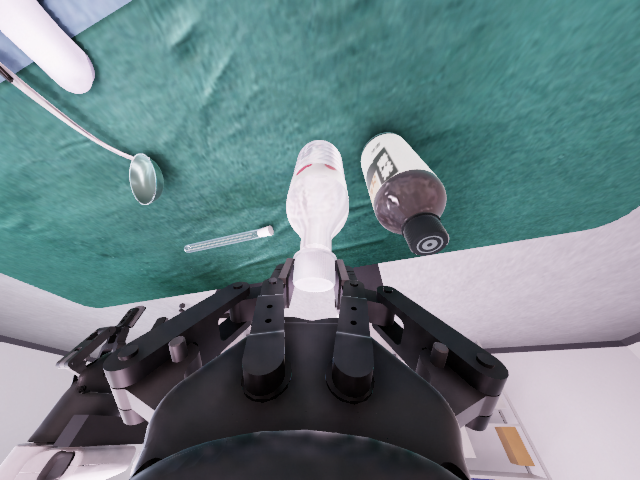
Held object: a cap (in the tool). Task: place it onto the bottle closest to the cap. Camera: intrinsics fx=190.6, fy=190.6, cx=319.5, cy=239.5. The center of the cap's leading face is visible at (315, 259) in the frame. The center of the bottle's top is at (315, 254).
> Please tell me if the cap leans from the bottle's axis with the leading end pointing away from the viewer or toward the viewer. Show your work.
If it were straight, the cap would be seen about 51° from end-on
It's seen about 61° from end-on
Its tail end leans 61 - 51 = 10° away from the viewer, so its leading end points toward the viewer
Answer: Toward
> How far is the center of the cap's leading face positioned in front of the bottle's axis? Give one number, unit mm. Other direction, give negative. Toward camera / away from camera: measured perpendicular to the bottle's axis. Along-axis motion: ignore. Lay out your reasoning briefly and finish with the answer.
Leading end at (315, 259), bottle at (315, 254)
Gap along the axis ≈ 5.3 mm
Pushed straight on, it lands at (315, 254)
Its miss has a component of 0.3 px toward the viewer
Scale that way ≈ 0.79 px/mm
Offset = 0.3 / 0.79 = 0.4 mm
Answer: 0.4
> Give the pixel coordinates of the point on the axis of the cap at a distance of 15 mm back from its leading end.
(314, 276)
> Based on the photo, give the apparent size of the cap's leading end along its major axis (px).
43
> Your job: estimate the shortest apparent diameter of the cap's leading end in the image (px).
21
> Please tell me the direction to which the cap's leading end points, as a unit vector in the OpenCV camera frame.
[0.02, -0.82, 0.57]
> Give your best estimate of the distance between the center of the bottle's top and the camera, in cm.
15.8 cm
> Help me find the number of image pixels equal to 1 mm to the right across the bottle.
1.2
